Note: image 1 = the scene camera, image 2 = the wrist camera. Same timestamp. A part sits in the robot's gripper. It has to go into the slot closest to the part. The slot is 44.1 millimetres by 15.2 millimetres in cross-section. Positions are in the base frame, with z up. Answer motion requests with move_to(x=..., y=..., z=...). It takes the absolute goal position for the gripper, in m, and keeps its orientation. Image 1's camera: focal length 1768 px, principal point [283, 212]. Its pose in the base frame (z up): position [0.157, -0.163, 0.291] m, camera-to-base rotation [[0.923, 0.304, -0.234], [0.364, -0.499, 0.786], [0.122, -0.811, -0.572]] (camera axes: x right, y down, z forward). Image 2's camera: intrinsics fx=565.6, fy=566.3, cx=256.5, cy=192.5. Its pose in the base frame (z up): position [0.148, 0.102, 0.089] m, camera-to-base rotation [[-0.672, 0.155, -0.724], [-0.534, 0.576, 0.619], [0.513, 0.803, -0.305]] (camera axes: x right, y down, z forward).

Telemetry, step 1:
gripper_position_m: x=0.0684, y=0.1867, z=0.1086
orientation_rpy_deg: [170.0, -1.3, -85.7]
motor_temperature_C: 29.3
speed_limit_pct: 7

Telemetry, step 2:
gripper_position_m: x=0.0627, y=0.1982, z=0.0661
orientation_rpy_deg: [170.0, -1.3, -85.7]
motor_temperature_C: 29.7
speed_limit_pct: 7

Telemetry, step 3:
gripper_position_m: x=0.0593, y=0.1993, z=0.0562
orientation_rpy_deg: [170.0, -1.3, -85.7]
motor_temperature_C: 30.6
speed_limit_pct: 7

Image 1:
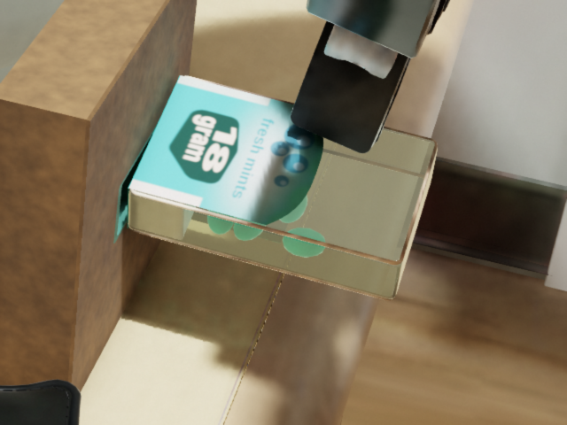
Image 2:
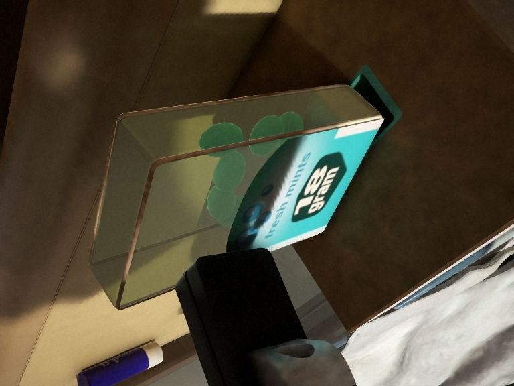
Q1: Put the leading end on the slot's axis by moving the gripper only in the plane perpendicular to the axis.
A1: move_to(x=0.0595, y=0.1979, z=0.0522)
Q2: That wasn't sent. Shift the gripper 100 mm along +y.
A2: move_to(x=0.0593, y=0.2993, z=0.0562)
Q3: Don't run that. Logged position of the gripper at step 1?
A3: x=0.0684, y=0.1867, z=0.1086
